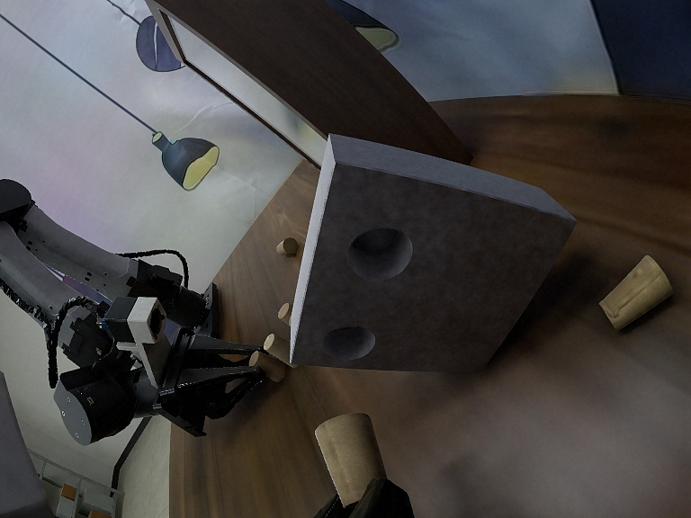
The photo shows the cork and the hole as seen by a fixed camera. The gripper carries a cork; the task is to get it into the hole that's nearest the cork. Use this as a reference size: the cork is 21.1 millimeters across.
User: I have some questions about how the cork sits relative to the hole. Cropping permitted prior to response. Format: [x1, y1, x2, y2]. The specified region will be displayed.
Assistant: [170, 228, 460, 518]
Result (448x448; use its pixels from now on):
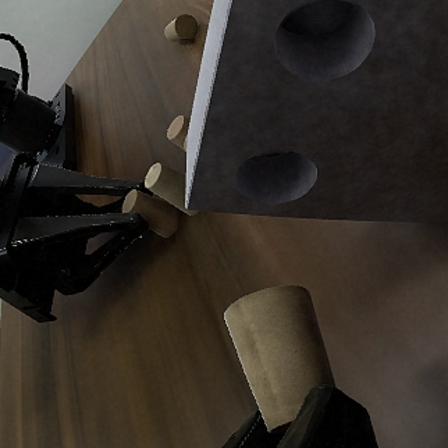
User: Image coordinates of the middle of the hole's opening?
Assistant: [276, 178]
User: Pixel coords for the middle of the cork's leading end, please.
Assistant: [267, 305]
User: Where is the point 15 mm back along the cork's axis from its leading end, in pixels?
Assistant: [285, 361]
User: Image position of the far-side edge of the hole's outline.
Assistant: [278, 203]
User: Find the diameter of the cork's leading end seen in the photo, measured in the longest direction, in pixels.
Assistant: 89
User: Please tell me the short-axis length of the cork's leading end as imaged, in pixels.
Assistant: 32
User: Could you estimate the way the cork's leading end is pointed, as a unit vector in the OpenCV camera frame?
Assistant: [-0.28, -0.62, 0.73]
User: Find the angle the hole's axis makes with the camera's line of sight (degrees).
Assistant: 49.9
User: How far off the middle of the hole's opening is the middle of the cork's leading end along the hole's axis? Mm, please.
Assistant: 33.7 mm
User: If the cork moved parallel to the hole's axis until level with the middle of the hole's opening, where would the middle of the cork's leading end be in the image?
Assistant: [256, 197]
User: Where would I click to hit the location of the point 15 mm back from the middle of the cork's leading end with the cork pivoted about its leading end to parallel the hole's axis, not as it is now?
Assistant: [272, 362]
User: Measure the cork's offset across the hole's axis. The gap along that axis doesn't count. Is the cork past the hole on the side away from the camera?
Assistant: Yes
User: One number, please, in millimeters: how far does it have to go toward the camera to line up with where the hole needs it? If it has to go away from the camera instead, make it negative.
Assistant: +7.2 mm
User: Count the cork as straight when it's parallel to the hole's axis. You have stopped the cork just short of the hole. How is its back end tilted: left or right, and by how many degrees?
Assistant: Right, 10.7°
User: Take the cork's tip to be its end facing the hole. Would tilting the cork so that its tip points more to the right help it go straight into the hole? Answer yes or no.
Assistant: yes
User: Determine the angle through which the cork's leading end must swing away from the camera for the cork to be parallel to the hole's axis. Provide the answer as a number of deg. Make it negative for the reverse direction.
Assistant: 5.0
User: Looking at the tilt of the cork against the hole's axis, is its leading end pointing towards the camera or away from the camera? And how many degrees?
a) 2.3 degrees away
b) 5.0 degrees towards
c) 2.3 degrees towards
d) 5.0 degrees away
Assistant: b
